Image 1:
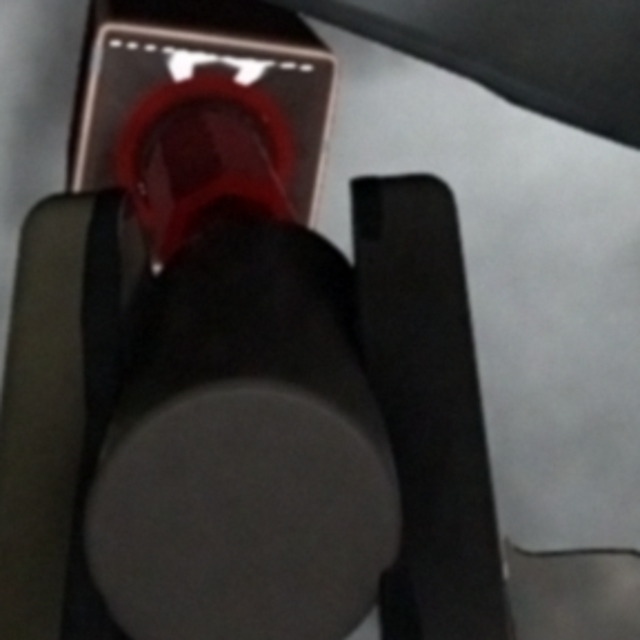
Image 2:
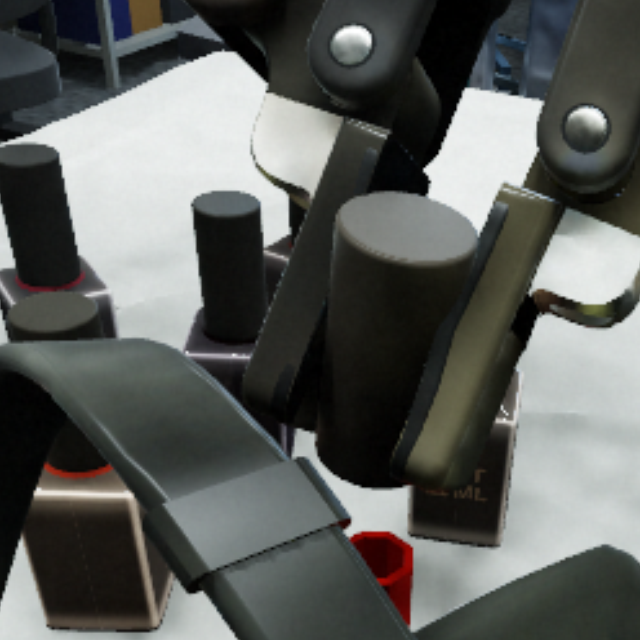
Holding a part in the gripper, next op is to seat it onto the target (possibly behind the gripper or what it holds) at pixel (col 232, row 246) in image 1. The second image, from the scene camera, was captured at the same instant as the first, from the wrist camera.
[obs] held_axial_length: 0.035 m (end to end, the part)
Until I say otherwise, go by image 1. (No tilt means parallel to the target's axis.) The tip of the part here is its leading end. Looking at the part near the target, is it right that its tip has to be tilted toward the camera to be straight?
Yes
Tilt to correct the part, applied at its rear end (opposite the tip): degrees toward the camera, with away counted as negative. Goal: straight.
-3°
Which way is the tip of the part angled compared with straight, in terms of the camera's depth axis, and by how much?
Away from the camera, 3°
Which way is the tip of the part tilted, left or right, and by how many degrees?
Right, 7 degrees
